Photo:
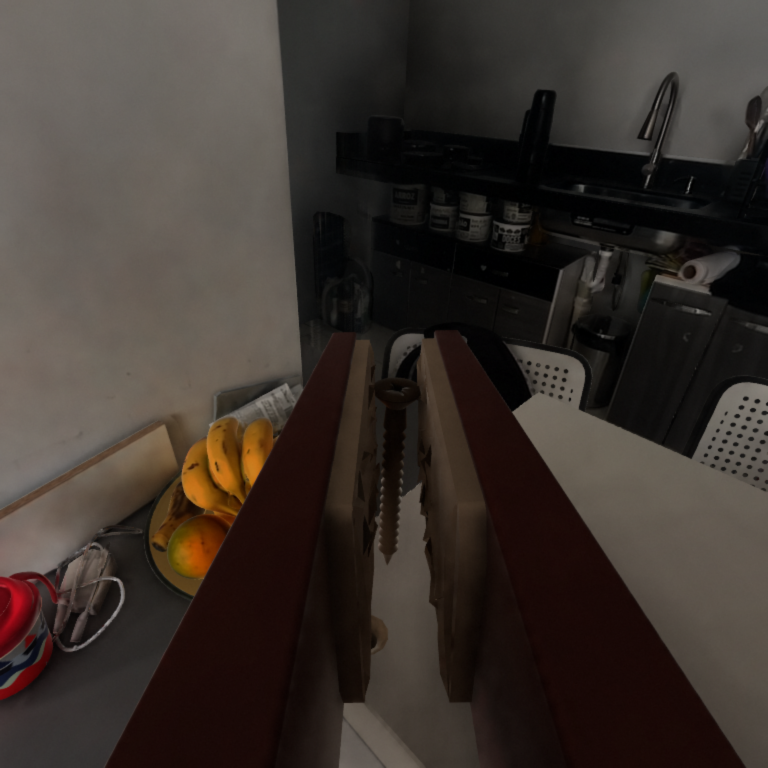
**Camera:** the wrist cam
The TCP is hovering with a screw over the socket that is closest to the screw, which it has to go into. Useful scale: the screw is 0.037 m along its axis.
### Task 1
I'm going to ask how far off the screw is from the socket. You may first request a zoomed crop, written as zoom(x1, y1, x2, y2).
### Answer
zoom(230, 410, 520, 700)
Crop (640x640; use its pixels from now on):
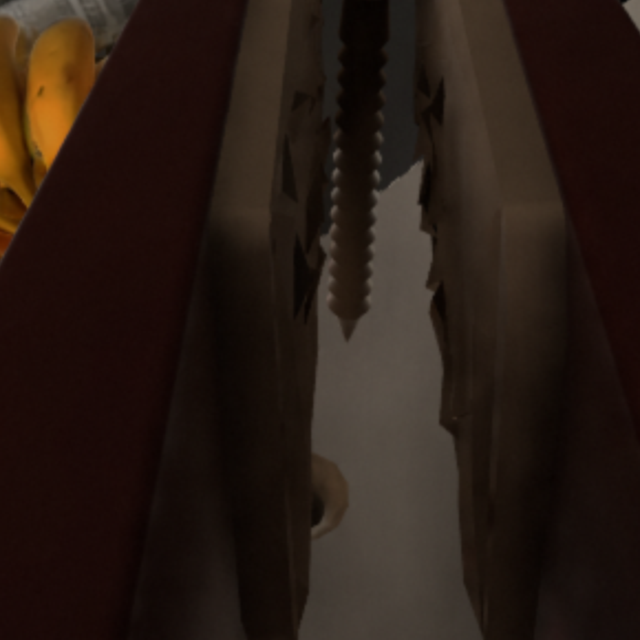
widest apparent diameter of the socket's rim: 75 px
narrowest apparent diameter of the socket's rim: 73 px
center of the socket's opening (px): [304, 495]
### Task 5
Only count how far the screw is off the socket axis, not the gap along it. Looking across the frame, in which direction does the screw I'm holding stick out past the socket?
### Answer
To the right.
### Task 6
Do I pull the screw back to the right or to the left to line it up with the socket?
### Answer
left
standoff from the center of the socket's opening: 15 mm
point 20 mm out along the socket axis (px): [309, 348]
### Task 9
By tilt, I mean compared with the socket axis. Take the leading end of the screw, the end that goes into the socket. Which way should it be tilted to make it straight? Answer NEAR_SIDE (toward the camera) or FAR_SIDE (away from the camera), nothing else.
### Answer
FAR_SIDE
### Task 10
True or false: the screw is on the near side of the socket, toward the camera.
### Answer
False
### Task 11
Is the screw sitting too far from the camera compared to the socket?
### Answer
Yes
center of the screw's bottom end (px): [346, 344]
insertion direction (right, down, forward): [-0.04, 0.85, 0.53]
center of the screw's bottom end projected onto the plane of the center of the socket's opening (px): [339, 449]
